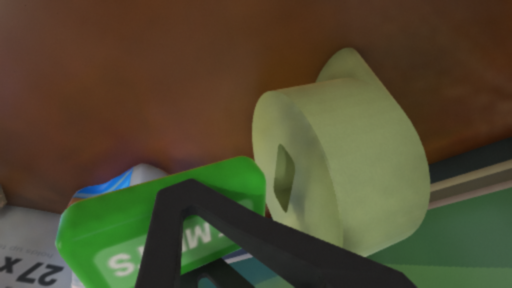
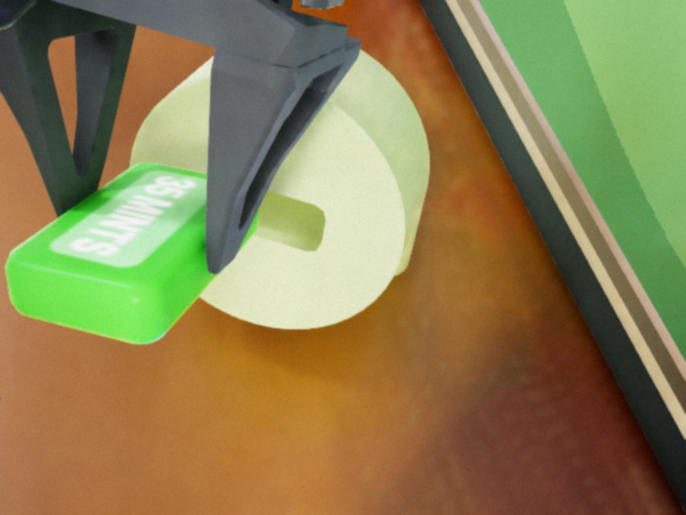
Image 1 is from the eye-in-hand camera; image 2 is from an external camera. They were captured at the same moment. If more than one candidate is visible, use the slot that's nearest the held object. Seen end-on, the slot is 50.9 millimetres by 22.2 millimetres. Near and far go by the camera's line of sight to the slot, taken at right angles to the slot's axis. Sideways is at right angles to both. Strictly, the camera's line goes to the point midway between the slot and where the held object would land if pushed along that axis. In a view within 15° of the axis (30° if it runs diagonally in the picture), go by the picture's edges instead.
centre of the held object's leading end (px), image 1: (259, 197)
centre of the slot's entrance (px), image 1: (282, 180)
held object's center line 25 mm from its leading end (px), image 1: (213, 213)
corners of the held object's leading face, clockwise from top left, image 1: (252, 155), (269, 176), (266, 235), (252, 212)
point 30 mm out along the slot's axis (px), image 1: (238, 193)
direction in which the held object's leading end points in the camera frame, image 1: [0.90, -0.24, 0.38]
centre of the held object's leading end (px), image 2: (201, 192)
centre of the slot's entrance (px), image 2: (262, 213)
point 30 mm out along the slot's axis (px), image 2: (233, 254)
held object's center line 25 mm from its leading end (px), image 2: (168, 222)
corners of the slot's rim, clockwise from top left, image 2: (203, 171), (328, 208), (319, 255), (199, 218)
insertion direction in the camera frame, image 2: [0.26, -0.54, 0.80]
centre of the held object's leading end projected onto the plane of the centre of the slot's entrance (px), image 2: (227, 163)
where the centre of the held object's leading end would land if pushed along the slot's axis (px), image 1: (300, 184)
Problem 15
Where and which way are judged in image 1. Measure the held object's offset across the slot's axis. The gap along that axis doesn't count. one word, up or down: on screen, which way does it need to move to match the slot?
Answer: up
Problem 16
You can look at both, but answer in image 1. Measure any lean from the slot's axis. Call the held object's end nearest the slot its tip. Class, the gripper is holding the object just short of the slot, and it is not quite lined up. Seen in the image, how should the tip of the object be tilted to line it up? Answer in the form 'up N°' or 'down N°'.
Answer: down 2°
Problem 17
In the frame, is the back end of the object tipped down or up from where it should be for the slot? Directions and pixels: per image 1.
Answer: down
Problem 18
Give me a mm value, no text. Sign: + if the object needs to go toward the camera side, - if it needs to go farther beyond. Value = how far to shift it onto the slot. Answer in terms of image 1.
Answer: -23.5
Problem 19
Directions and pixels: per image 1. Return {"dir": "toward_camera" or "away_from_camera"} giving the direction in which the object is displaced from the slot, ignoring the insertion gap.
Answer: {"dir": "toward_camera"}
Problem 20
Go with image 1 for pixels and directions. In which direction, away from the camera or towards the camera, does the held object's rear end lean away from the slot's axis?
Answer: towards
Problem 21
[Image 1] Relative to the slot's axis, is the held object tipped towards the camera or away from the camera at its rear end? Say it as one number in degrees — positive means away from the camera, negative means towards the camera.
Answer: -5
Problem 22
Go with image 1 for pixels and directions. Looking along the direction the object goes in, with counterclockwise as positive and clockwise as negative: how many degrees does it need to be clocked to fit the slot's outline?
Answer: -7°
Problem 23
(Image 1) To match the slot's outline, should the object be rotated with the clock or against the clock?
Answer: with
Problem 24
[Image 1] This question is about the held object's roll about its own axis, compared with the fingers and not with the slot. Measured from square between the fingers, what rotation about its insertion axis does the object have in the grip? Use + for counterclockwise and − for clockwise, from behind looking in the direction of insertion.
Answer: 7°
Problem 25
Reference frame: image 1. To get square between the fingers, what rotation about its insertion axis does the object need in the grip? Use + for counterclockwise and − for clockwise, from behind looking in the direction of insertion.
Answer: -7°
